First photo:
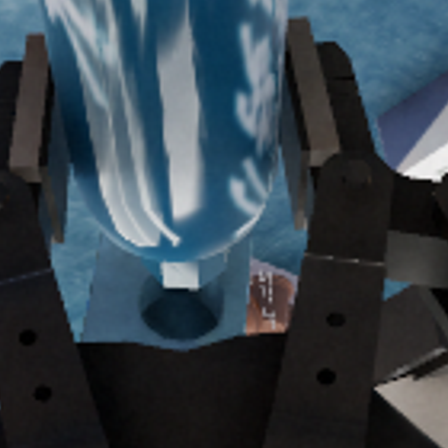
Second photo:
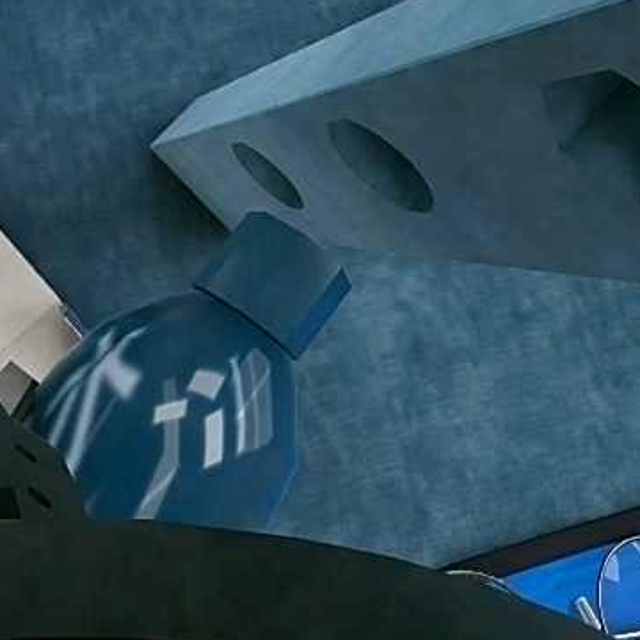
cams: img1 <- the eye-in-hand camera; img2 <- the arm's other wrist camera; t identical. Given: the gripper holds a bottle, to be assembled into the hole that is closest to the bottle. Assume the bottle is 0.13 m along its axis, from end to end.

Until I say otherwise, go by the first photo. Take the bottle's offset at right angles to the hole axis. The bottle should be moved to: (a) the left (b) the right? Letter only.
b

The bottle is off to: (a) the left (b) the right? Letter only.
a

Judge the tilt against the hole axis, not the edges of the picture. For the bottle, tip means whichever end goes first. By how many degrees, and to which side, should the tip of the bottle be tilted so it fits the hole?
6.0° to the left

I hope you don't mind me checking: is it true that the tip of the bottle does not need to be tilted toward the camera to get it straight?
No

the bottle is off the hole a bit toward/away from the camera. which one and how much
away, 3 mm

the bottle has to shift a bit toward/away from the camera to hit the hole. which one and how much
toward, 3 mm
